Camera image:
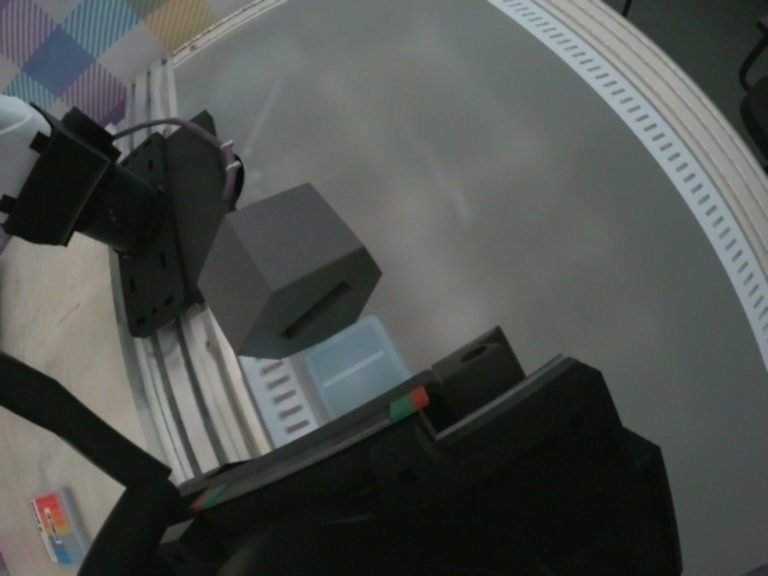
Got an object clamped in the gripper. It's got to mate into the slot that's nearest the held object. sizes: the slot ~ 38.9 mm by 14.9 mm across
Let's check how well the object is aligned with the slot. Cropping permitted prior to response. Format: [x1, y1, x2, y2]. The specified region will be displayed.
[240, 260, 460, 480]
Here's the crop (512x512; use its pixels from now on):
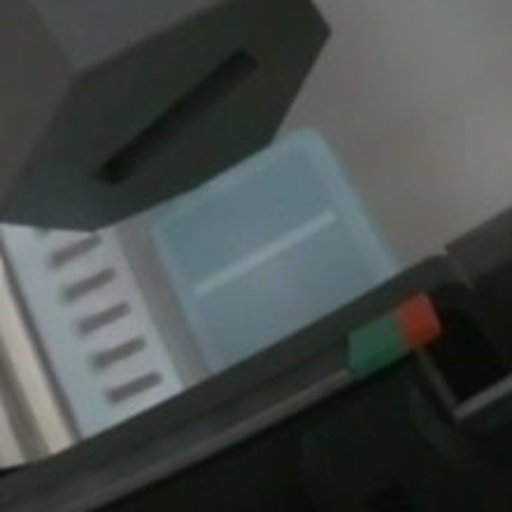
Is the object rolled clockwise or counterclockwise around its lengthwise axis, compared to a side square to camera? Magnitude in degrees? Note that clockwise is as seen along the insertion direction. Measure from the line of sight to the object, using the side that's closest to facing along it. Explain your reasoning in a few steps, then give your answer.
Across its leading end, its midline runs from x=156, y=226 to x=317, y=132
Square to the camera, that would run from x=150, y=221 to x=321, y=139
So it's rolled about 11° counterclockwise
Answer: 11° counterclockwise
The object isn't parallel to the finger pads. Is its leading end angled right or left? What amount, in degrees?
0°
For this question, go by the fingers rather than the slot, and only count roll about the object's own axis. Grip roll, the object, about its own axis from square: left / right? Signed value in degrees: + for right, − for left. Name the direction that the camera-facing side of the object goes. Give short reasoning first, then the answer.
Across its leading end, its midline runs from x=156, y=226 to x=317, y=132
Square in the fingers, that would run from x=157, y=226 to x=317, y=132
So it's rolled about 1° right
Answer: 1
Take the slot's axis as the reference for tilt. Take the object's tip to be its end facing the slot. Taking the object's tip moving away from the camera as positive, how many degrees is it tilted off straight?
10°
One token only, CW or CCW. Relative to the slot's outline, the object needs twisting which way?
CCW
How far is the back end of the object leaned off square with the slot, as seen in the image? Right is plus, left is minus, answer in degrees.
-11°
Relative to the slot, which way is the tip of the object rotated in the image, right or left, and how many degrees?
Right, 11 degrees
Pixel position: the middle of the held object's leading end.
x=235, y=180
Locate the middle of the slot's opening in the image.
x=175, y=120
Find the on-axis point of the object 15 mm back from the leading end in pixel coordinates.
x=268, y=248
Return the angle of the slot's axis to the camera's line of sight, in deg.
69
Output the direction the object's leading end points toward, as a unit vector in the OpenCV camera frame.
[-0.45, -0.76, 0.48]
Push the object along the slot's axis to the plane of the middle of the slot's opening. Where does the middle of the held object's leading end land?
x=185, y=113
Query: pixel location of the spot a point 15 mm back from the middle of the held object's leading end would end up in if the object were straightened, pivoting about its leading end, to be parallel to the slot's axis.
x=283, y=242
